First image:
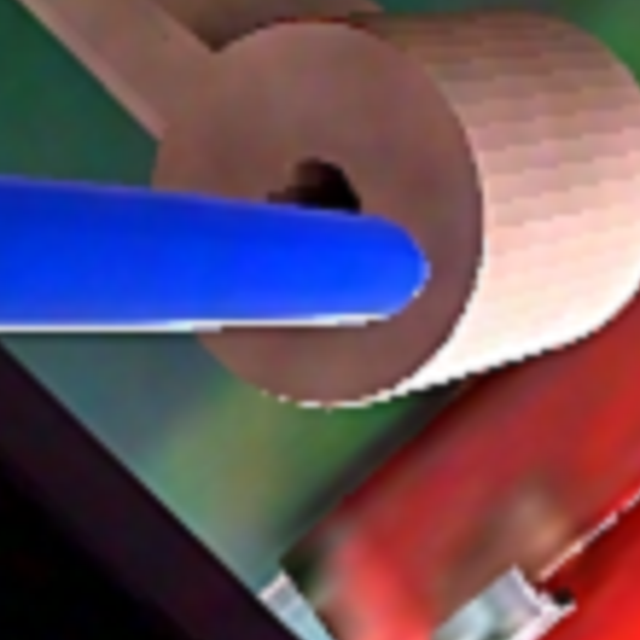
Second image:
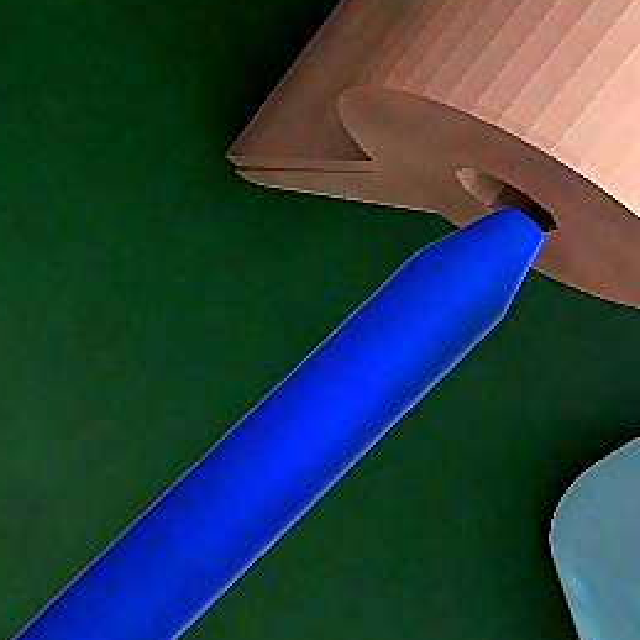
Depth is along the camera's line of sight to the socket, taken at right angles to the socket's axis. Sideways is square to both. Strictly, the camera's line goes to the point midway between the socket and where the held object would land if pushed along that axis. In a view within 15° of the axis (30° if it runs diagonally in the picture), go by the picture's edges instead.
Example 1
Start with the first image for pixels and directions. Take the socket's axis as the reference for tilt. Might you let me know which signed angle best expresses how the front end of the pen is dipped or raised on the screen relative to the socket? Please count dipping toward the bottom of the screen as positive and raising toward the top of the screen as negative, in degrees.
+6°

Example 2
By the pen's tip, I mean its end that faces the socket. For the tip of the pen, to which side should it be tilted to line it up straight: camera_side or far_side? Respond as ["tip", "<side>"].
["tip", "camera_side"]

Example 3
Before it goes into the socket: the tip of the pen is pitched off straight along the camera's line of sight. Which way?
Away from the lens

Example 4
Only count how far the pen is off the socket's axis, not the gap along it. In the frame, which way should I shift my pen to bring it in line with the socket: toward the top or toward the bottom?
top

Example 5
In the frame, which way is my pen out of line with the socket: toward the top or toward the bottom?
bottom

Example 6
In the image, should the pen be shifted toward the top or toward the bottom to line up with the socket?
Toward the top

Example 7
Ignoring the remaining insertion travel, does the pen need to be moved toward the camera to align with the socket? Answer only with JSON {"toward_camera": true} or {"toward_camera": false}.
{"toward_camera": false}
